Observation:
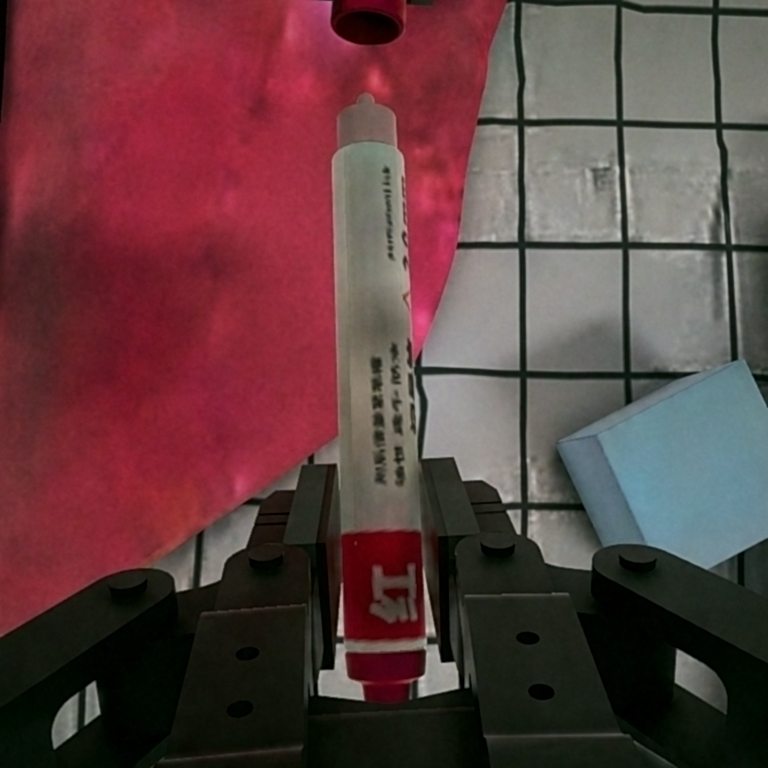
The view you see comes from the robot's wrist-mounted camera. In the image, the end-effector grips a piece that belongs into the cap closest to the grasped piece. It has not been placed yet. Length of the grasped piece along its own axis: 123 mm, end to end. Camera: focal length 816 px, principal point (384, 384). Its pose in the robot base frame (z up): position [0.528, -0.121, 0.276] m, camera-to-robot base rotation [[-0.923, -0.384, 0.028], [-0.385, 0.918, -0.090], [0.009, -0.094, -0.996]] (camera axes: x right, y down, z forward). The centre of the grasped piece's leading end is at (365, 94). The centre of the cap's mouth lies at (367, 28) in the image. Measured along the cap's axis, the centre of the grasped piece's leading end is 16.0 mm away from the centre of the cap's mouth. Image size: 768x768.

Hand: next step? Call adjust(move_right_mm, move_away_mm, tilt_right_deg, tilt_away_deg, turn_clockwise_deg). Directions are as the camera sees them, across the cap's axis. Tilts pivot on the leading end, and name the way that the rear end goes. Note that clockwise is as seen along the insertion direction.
adjust(-0.3, 2.3, -5, 8, 0)
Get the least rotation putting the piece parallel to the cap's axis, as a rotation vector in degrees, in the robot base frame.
[-8, -3, -5]
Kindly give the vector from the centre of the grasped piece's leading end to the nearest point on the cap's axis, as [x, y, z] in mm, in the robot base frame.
[0.4, 0.1, -2.3]
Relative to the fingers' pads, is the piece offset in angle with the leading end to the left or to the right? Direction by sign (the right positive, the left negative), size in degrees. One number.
1
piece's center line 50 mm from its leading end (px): (373, 316)
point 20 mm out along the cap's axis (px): (362, 116)
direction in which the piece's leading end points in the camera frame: [-0.04, -0.97, 0.23]
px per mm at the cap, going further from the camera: 2.4
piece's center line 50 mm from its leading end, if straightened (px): (352, 324)
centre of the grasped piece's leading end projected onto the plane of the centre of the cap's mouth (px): (369, 22)
